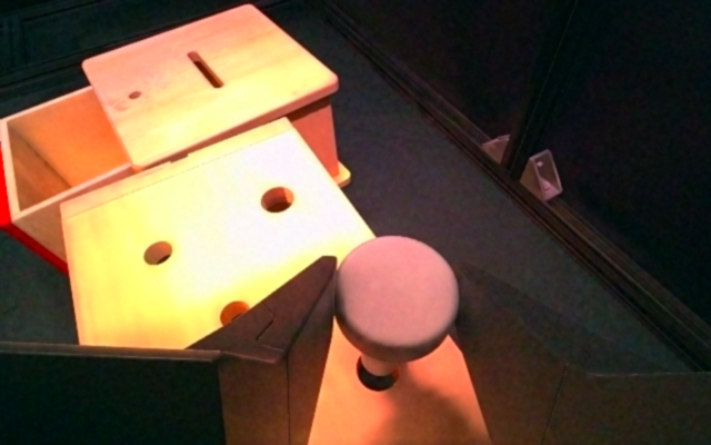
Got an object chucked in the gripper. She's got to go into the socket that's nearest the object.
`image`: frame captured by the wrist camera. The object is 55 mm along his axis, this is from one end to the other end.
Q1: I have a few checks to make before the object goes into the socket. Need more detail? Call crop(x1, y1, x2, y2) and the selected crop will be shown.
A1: crop(310, 280, 440, 410)
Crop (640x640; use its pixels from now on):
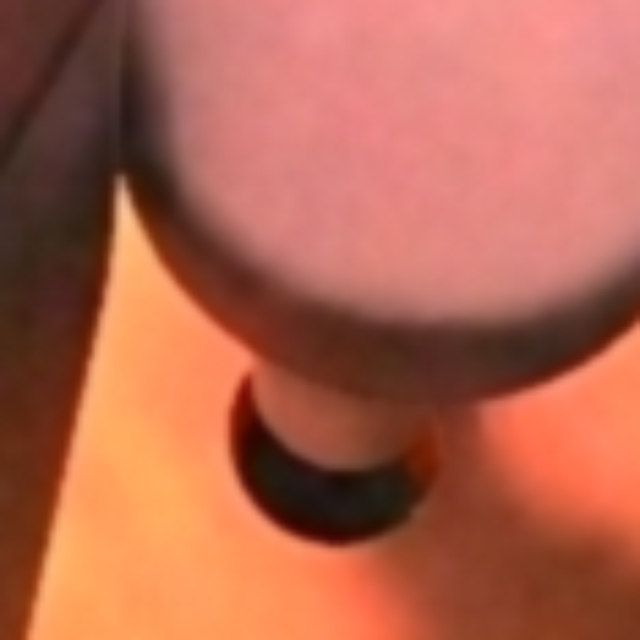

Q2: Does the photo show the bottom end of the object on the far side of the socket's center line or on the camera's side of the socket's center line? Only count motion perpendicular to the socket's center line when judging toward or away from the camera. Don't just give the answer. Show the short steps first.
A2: Lower end at x=344, y=375, socket at x=335, y=432
Gap along the axis ≈ 2.4 mm
Pushed straight in, it lands at x=344, y=385
Its miss has a component of 47.4 px away from the camera
Scale that way ≈ 13.53 px/mm
Offset = 47.4 / 13.53 = 3.5 mm
=> far side

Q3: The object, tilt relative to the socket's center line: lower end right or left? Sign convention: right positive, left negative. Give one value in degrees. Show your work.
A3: Lower end at x=344, y=375
50 mm back along its center line: x=419, y=69
If it were straight, that would be at x=348, y=74
The difference has a component of 71.0 px right
At about 18.58 px/mm, that's 71.0 / 18.58 = 3.8 mm
Its back end leans asin(3.8 / 50) = 4° that way, so its lower end points left
=> -4
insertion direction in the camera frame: [0.05, 0.59, 0.80]
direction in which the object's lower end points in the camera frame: [-0.03, 0.60, 0.80]
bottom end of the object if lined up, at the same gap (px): x=335, y=422
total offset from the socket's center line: 3.6 mm
